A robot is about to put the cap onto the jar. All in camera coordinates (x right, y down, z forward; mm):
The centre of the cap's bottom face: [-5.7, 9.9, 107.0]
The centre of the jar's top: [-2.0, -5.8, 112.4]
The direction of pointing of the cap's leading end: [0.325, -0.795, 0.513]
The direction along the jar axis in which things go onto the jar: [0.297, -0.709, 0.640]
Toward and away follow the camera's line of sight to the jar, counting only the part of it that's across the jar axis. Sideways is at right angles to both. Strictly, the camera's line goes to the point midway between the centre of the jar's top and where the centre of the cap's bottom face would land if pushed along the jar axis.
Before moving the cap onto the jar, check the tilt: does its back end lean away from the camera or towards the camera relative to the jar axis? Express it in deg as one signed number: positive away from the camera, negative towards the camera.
9

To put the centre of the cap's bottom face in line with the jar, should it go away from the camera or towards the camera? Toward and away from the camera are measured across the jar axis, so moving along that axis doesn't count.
towards

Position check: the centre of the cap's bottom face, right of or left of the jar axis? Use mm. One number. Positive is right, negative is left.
2.8
